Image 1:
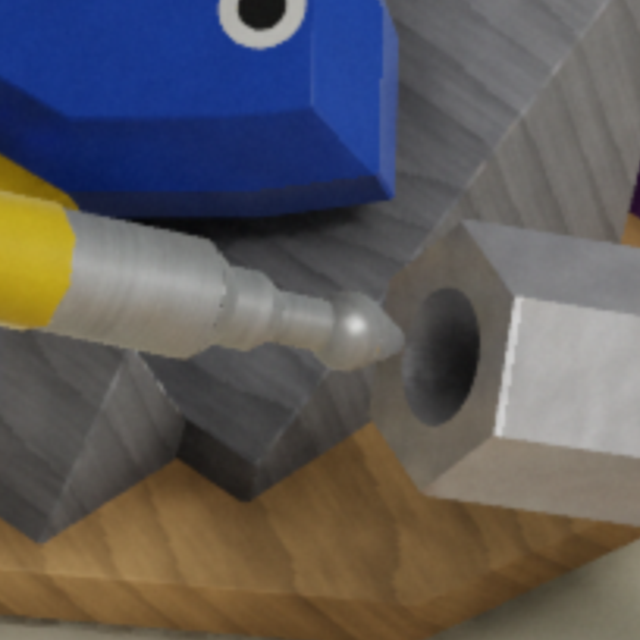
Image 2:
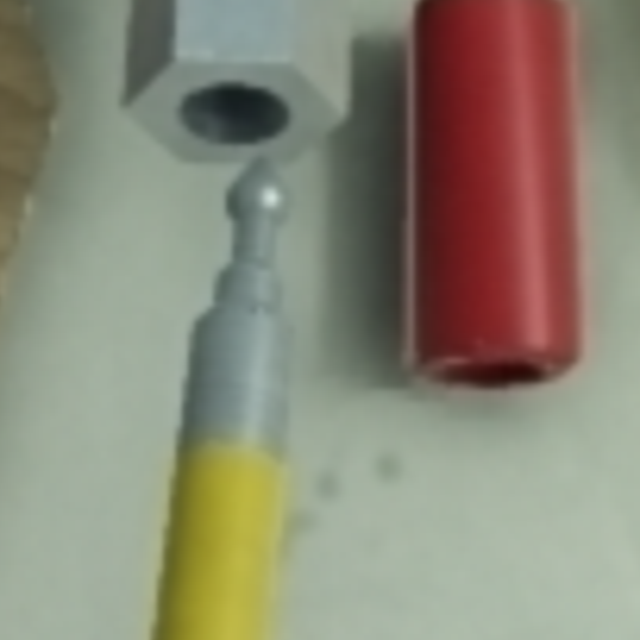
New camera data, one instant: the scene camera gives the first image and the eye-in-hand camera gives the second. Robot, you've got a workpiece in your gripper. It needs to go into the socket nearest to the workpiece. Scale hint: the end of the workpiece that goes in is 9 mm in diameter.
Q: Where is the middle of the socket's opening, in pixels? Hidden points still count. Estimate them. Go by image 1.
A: (440, 356)

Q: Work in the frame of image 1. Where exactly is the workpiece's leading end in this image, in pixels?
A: (398, 341)

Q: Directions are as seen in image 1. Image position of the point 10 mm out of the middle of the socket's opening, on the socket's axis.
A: (327, 339)

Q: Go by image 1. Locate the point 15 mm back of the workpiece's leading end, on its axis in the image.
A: (224, 305)

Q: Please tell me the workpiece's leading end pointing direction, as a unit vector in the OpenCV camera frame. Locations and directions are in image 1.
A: [0.81, 0.17, 0.56]

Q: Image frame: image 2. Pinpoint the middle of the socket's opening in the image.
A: (234, 114)

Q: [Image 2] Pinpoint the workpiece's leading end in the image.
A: (264, 159)

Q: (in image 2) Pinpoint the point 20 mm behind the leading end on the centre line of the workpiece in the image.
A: (241, 358)

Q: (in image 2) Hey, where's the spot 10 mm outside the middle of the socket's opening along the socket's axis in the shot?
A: (229, 209)

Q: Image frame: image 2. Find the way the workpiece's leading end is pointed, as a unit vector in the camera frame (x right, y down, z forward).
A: [0.10, -0.78, 0.61]

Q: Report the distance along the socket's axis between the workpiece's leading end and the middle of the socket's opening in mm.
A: 6.2 mm

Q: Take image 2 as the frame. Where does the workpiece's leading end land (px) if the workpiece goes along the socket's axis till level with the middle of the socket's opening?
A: (266, 101)

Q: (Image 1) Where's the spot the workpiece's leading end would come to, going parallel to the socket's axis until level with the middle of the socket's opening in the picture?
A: (468, 352)

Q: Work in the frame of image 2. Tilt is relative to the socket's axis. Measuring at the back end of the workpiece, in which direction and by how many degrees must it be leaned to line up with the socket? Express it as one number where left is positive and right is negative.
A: -3°

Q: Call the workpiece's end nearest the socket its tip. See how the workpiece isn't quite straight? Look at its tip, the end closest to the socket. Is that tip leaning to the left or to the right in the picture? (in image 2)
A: Right

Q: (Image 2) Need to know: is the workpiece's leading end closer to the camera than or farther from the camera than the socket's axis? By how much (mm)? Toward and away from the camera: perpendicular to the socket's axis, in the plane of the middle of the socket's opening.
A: 2.5 mm closer

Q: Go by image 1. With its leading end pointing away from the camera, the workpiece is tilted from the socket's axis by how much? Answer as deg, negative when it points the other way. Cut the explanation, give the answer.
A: -2

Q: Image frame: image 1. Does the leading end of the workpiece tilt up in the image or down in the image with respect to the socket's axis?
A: Down

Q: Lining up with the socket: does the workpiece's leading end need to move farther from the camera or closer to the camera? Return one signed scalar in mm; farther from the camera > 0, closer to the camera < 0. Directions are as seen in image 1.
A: 3.8

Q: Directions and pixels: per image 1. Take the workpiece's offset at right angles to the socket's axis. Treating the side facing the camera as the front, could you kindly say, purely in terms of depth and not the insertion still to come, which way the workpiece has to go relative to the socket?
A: Toward the back
